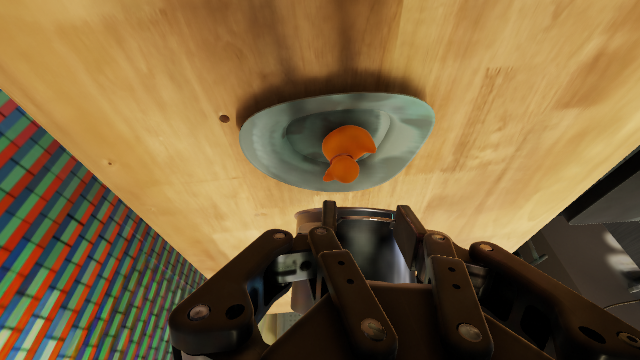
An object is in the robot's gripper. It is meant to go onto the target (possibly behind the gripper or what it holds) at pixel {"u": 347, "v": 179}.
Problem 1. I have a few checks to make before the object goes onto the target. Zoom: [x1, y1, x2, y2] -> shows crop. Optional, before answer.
[250, 120, 460, 330]
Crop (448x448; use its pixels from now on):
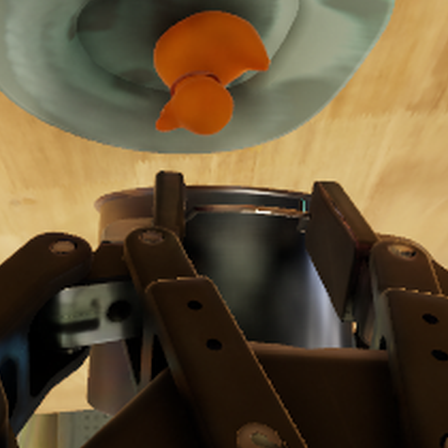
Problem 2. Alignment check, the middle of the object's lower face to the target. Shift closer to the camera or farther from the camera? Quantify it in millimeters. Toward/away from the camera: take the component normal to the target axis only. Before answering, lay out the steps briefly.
Leading end at (221, 210), target at (208, 126)
Gap along the axis ≈ 33.4 mm
Pushed straight on, it lands at (209, 140)
Its miss has a component of 13.3 px farther from the camera
Scale that way ≈ 1.5 px/mm
Offset = 13.3 / 1.5 = 8.9 mm
Answer: closer, 8.9 mm
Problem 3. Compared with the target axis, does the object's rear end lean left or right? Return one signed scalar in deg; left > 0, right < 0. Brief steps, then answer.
Leading end at (221, 210)
20 mm back along its center line: (220, 264)
If it were straight, that would be at (230, 258)
The difference has a component of 10.3 px left
At about 2.79 px/mm, that's 10.3 / 2.79 = 3.7 mm
Its rear end leans asin(3.7 / 20) = 11° that way, so its leading end points right
Answer: 11
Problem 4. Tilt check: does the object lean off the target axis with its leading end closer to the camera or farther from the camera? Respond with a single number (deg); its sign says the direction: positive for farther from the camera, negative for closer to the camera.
-20
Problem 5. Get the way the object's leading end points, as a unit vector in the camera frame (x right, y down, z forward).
[0.05, -0.95, 0.30]
